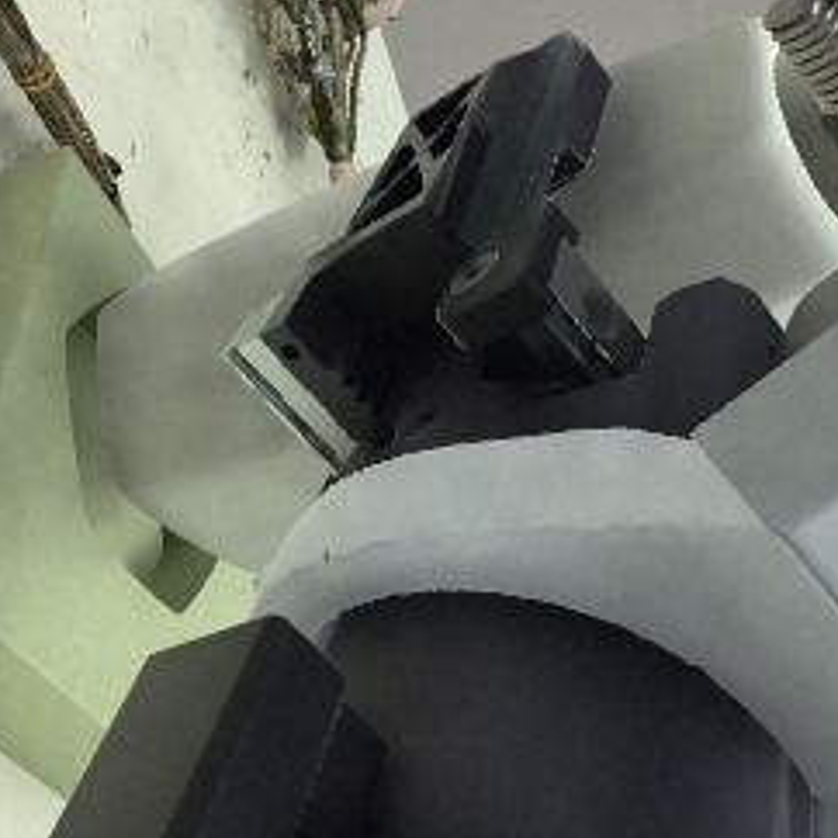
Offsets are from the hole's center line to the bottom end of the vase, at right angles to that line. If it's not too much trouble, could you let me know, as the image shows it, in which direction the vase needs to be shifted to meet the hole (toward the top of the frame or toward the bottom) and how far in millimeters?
Toward the bottom of the frame, 3.8 mm

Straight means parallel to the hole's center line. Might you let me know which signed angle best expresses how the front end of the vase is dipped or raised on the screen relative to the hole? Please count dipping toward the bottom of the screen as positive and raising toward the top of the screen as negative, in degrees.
+5.1°

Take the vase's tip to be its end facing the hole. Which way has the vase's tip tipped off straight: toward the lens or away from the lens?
Away from the lens, by 25.7°.

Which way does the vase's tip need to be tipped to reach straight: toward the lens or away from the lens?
Toward the lens, by 25.7°.

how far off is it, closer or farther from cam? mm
farther, 3.8 mm
